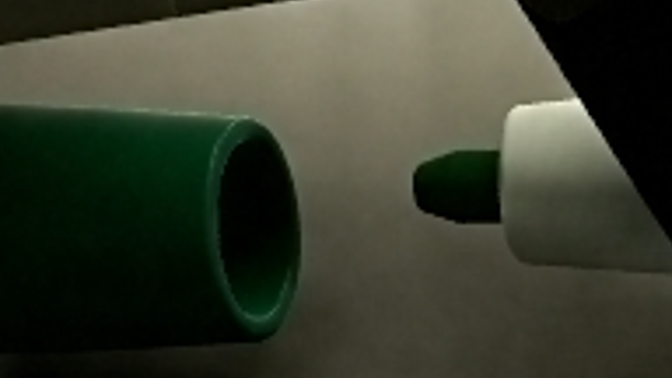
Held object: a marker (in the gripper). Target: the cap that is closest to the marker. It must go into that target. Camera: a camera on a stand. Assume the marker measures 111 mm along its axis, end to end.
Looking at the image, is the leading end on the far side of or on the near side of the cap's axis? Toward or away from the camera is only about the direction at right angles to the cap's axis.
far side
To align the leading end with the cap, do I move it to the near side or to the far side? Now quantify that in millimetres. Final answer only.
1.9 mm to the near side
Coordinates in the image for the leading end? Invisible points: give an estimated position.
(417, 187)
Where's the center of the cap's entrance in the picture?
(258, 228)
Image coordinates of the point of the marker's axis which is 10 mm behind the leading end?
(557, 184)
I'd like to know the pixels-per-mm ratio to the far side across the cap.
5.9
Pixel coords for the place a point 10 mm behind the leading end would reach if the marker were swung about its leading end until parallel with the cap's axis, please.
(557, 186)
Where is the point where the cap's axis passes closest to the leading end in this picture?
(410, 227)
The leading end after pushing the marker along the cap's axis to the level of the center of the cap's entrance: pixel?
(267, 189)
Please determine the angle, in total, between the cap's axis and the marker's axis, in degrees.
1
